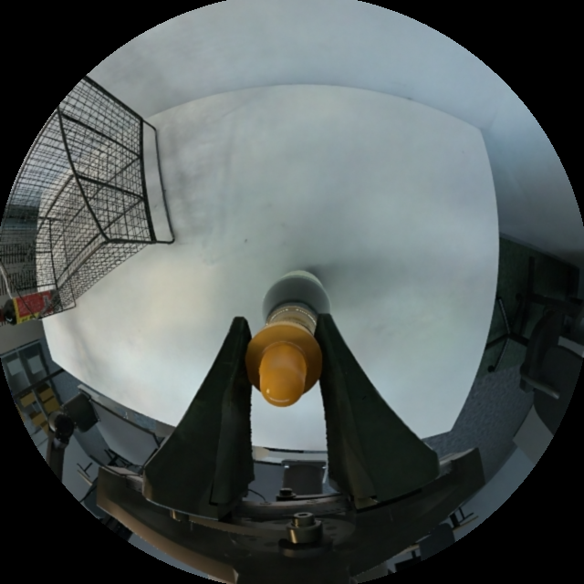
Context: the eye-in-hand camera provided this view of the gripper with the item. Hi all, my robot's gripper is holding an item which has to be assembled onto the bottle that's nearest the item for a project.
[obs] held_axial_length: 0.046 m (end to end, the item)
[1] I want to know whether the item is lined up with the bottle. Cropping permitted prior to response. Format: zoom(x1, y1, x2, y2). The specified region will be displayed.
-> zoom(210, 270, 410, 470)
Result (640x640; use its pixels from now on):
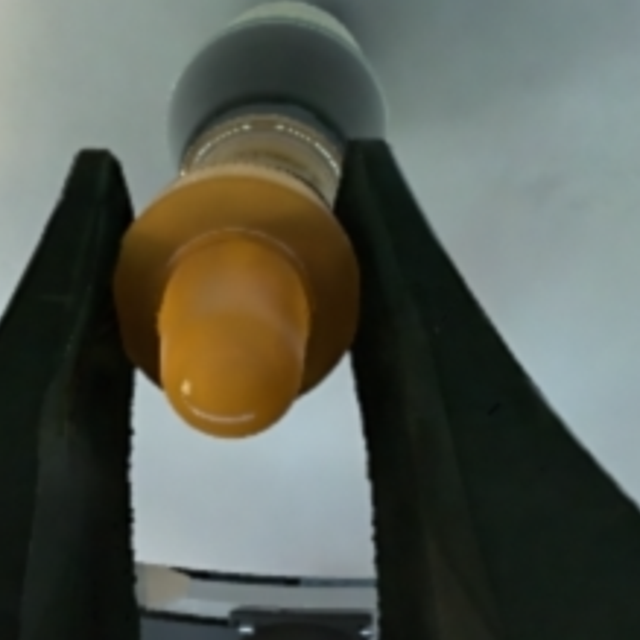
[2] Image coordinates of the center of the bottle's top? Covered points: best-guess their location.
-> [255, 243]
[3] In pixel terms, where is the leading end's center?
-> [237, 266]
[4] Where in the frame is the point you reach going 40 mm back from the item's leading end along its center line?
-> [231, 367]
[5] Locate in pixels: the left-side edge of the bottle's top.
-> [172, 225]
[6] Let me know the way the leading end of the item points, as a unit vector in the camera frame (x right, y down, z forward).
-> [-0.02, 0.08, 1.00]
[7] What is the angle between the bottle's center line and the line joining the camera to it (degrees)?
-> 25°
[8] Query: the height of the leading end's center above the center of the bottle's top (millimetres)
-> 5 mm
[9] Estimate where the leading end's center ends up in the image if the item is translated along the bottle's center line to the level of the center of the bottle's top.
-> [240, 252]
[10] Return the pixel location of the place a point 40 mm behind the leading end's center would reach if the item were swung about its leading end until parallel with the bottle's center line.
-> [193, 452]
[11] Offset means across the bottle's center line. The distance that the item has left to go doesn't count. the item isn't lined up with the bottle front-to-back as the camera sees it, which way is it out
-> back, away from the camera
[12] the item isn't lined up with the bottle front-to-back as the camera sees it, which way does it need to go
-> forward, toward the camera
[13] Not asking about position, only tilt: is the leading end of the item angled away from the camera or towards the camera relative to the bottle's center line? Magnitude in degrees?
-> Away, 14°
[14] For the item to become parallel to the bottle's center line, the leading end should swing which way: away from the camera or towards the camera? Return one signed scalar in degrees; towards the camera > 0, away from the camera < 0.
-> 14
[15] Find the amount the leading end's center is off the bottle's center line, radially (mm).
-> 3 mm
